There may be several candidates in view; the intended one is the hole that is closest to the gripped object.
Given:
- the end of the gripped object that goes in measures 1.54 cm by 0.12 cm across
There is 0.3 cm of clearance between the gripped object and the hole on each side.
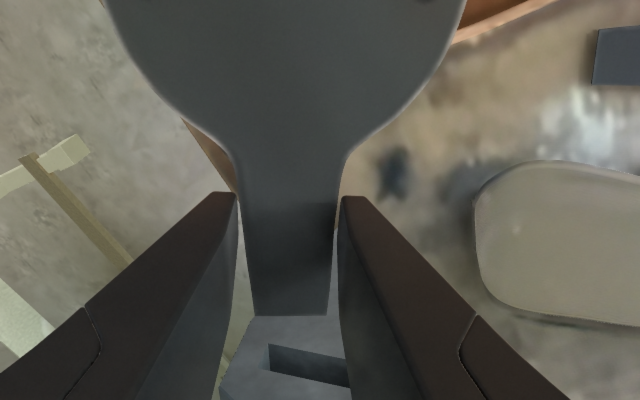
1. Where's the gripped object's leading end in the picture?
(290, 313)

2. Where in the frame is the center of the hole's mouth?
(308, 365)

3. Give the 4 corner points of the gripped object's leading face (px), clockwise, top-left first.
(254, 311), (326, 311), (326, 315), (254, 316)

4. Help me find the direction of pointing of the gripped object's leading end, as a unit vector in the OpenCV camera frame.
[-0.02, 0.82, 0.57]

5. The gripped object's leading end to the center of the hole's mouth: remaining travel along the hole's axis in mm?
18 mm

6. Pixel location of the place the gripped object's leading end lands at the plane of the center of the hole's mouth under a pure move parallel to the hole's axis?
(293, 372)

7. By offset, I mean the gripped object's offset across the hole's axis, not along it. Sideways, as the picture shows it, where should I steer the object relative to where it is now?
Further right

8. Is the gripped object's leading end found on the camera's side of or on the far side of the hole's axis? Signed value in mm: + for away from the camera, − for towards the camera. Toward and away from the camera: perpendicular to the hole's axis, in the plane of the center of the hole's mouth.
-2

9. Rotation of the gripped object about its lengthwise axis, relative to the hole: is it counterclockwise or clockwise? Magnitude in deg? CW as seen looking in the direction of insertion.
counterclockwise, 16 degrees

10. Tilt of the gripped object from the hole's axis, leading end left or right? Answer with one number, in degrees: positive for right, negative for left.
-1
